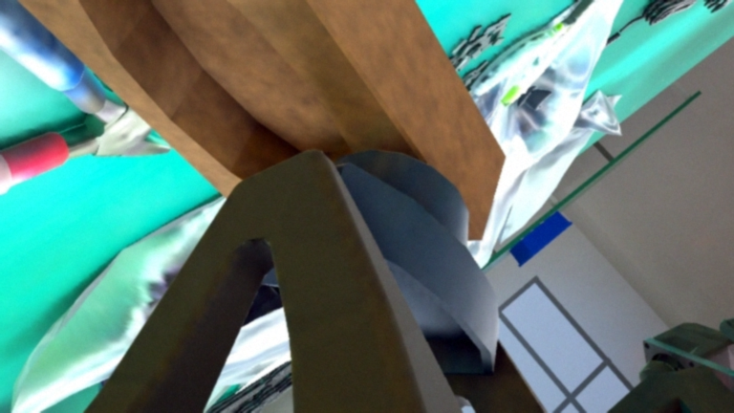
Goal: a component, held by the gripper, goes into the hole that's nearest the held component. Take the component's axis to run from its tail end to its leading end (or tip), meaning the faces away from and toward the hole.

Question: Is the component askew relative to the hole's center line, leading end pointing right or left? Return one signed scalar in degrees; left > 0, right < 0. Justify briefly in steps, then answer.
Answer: Leading end at (398, 194)
10 mm back along its center line: (387, 243)
If it were straight, that would be at (380, 240)
The difference has a component of 7.0 px right
At about 5.91 px/mm, that's 7.0 / 5.91 = 1.2 mm
Its tail end leans asin(1.2 / 10) = 7° that way, so its leading end points left
Answer: 7
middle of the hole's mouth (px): (233, 104)
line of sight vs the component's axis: 58 degrees
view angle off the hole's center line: 56 degrees
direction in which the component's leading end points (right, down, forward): [0.21, -0.83, 0.51]
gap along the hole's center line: 2.4 mm
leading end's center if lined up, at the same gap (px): (226, 114)
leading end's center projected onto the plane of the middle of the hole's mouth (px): (403, 183)
